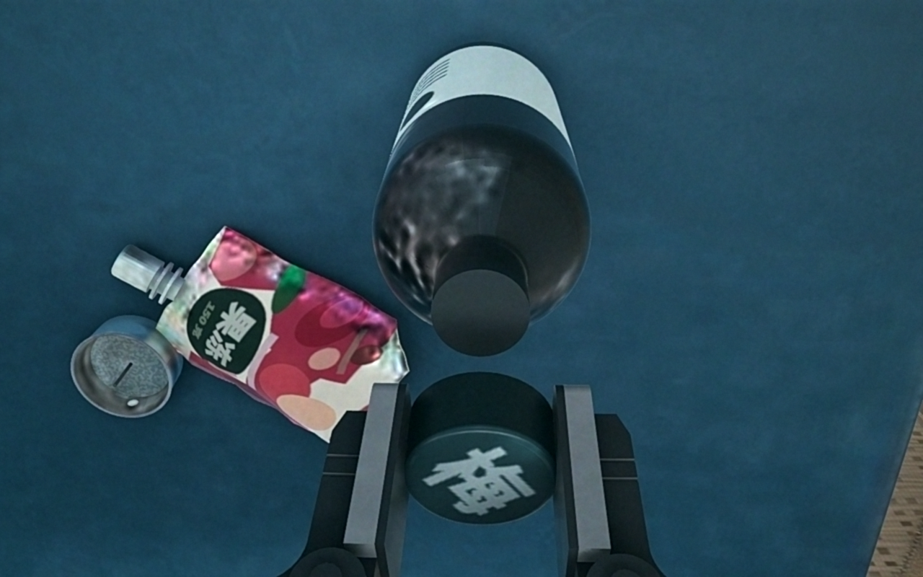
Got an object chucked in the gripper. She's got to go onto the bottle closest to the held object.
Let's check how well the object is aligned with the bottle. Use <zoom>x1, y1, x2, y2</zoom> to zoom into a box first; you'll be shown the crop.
<zoom>330, 180, 640, 490</zoom>
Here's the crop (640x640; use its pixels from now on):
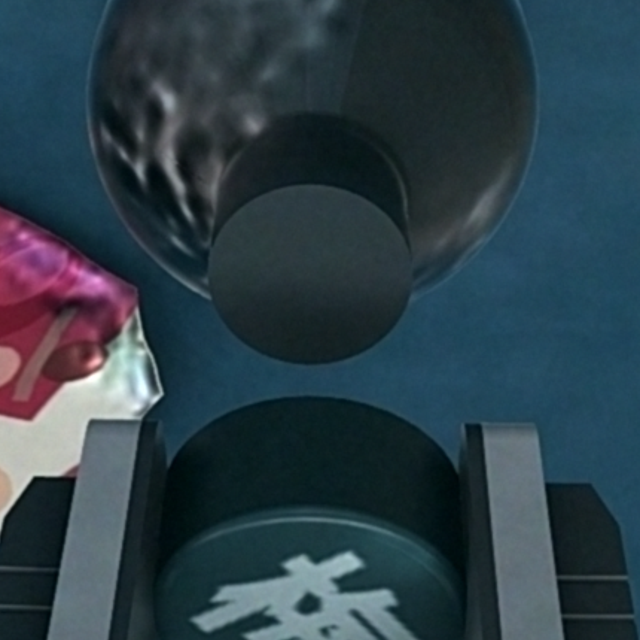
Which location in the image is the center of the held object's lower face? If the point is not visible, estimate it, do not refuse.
(312, 500)
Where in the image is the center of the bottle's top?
(310, 277)
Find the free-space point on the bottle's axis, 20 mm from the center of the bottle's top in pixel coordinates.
(308, 368)
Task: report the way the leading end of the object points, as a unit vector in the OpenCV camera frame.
[0.04, -0.63, 0.78]
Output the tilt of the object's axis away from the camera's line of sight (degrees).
48
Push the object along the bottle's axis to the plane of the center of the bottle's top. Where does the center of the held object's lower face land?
(314, 321)
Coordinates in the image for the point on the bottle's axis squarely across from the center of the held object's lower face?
(307, 450)
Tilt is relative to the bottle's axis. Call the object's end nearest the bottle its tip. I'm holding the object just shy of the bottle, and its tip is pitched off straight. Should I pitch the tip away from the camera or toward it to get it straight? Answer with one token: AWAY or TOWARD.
AWAY
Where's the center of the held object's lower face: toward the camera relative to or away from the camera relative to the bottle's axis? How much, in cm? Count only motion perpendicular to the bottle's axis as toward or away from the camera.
0.6 cm away
